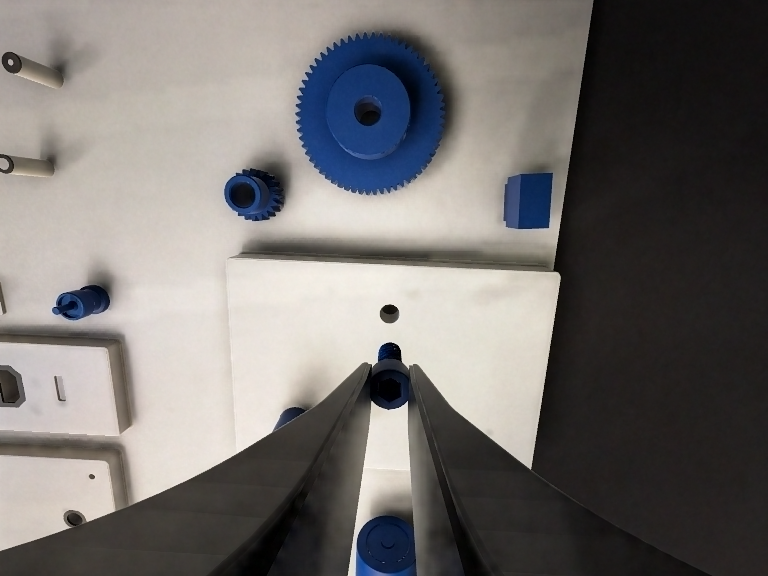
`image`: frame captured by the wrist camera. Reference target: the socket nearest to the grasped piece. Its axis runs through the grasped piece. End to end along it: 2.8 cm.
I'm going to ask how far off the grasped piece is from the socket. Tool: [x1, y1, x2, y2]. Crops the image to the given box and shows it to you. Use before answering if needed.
[340, 290, 470, 420]
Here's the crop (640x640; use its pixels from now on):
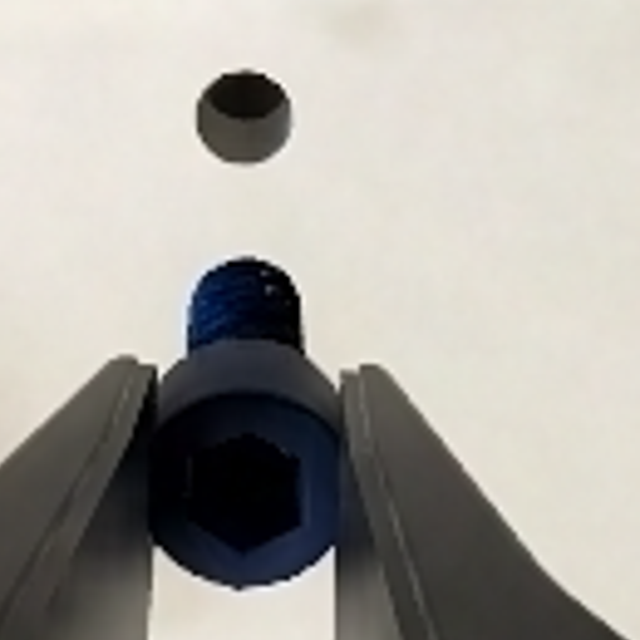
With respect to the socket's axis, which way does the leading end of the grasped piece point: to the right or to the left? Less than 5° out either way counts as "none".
none
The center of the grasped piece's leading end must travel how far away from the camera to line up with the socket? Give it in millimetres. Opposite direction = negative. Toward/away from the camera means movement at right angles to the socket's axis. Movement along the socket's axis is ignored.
-4.4
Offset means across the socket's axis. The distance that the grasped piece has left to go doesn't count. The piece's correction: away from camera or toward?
Toward the camera.
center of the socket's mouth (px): (244, 118)
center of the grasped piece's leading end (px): (245, 307)
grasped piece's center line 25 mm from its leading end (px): (245, 466)
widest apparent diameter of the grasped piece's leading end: 113 px
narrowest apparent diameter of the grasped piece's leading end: 104 px
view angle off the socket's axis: 17°
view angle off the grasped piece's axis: 22°
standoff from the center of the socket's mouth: 33.9 mm
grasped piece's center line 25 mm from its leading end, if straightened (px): (240, 470)
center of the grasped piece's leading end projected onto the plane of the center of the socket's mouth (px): (249, 163)
